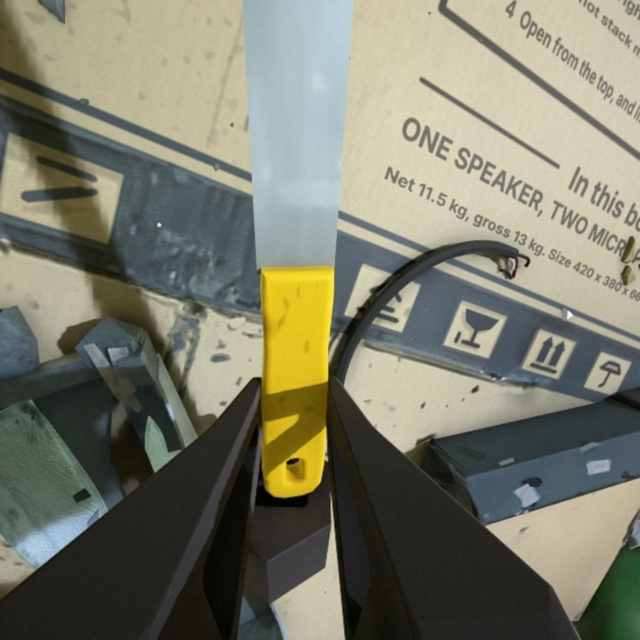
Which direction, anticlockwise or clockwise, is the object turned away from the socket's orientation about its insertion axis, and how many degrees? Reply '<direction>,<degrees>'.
anticlockwise,11

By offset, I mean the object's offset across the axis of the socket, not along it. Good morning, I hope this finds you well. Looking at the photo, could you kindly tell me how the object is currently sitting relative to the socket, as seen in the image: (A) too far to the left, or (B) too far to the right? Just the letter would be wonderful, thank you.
B

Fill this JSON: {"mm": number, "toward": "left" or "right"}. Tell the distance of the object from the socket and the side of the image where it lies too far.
{"mm": 7.0, "toward": "right"}

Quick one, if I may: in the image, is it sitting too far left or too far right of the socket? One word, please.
right
